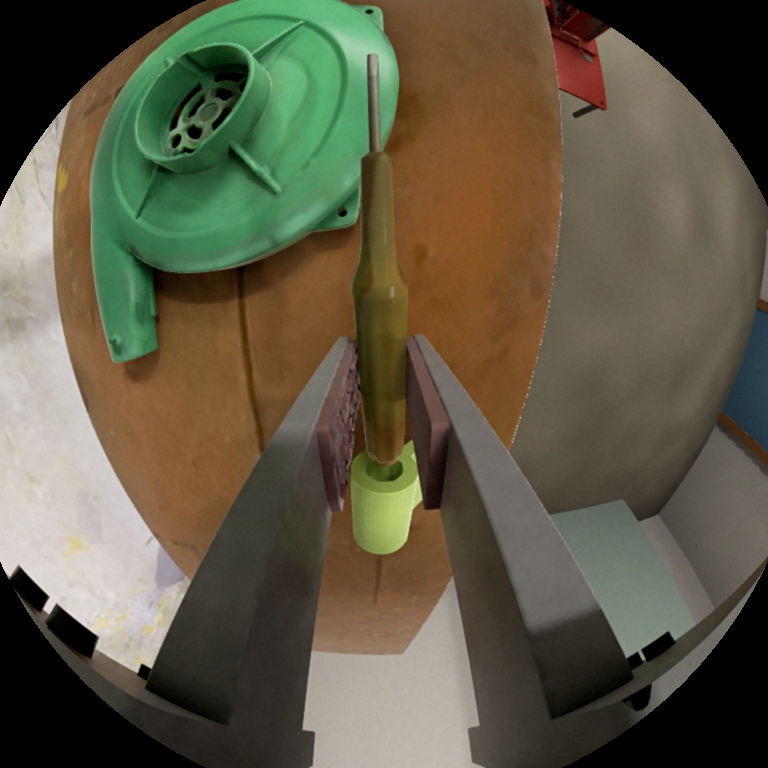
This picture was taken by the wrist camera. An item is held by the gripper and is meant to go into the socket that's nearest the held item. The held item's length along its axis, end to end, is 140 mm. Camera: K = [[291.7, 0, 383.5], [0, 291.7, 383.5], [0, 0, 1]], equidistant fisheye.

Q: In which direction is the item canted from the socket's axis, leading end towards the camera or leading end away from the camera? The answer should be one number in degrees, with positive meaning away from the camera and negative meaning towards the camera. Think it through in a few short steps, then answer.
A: If it were straight, the item would be seen about 47° from end-on
It's seen about 43° from end-on
Its back end leans 47 - 43 = 4° towards the camera, so its leading end points away from the camera
Answer: 4
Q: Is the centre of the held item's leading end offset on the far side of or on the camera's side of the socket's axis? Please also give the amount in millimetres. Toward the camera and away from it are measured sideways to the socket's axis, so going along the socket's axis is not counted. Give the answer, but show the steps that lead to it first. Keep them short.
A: Leading end at (385, 460), socket at (384, 468)
Gap along the axis ≈ 8.1 mm
Pushed straight in, it lands at (384, 474)
Its miss has a component of 5.9 px towards the camera
Scale that way ≈ 1.62 px/mm
Offset = 5.9 / 1.62 = 3.6 mm
Answer: Camera's side, 3.6 mm
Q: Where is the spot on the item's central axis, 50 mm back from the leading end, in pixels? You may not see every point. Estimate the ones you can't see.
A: (381, 346)
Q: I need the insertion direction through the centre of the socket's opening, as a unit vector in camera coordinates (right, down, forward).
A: [-0.04, 0.89, 0.46]
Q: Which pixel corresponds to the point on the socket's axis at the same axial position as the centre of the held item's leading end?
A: (385, 454)
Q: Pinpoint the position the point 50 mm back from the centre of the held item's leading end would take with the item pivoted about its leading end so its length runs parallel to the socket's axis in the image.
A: (391, 341)
